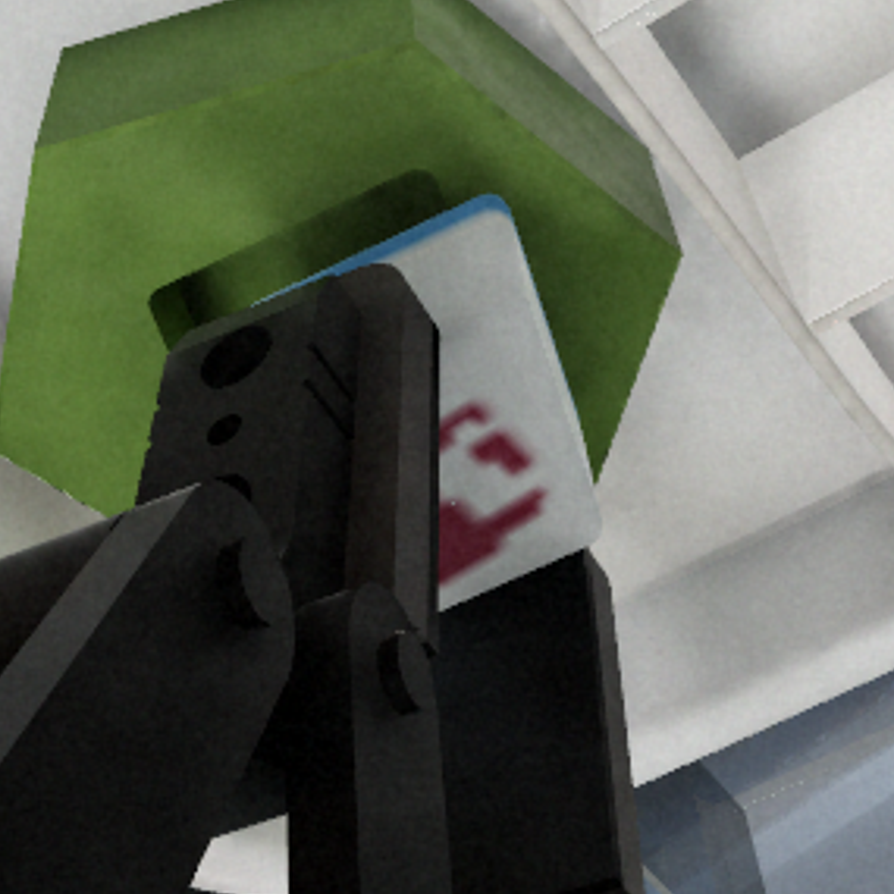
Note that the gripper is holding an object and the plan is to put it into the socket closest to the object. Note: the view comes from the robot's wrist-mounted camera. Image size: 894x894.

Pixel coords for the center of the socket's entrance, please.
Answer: [332, 356]
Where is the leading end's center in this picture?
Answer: [404, 364]
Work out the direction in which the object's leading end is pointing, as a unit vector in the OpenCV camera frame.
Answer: [-0.11, -0.48, 0.87]
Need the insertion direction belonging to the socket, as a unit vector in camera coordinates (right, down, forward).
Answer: [-0.10, -0.49, 0.87]
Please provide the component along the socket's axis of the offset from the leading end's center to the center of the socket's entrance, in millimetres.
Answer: 1.4 mm
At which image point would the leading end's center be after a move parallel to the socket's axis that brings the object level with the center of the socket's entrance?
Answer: [403, 355]
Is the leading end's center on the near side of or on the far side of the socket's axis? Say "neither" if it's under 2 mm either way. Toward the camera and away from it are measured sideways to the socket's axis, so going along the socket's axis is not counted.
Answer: neither
